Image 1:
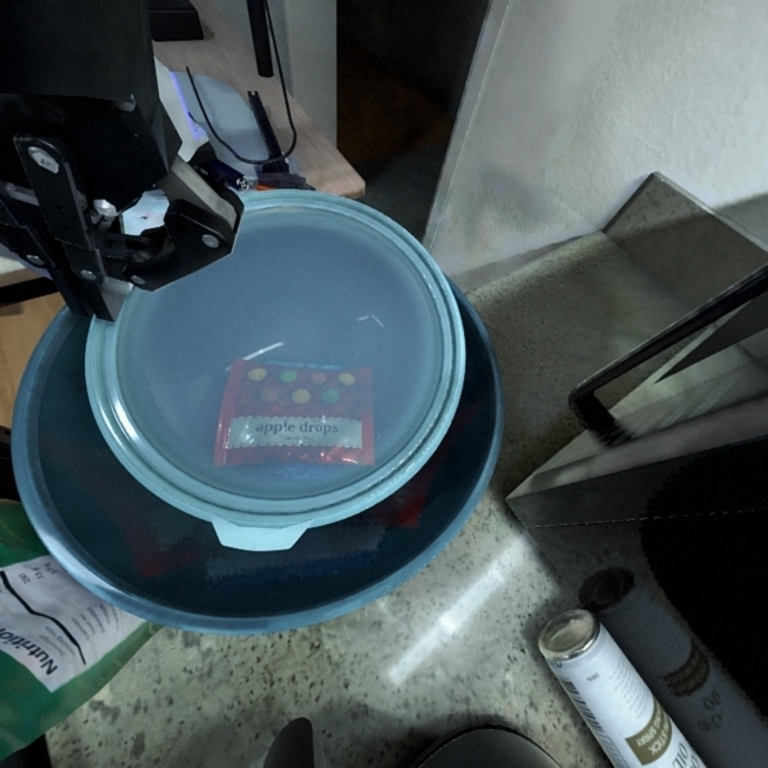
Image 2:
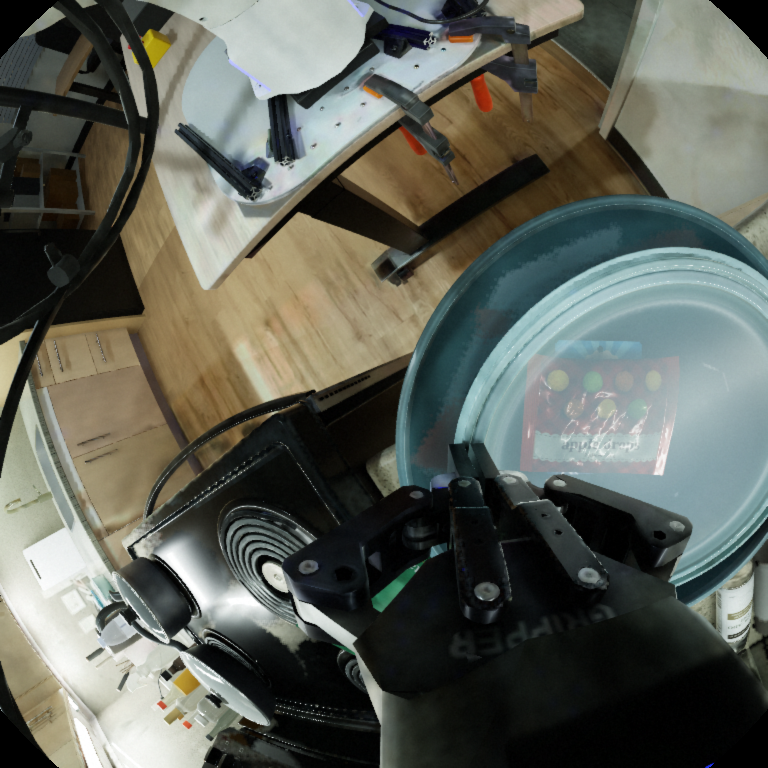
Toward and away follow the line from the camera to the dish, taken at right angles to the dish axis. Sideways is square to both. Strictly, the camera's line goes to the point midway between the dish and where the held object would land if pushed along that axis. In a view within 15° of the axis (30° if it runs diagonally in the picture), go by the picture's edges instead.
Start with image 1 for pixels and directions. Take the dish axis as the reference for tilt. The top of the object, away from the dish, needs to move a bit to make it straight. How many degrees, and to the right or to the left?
3° to the right

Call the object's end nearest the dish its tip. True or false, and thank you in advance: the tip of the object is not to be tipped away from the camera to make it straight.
True
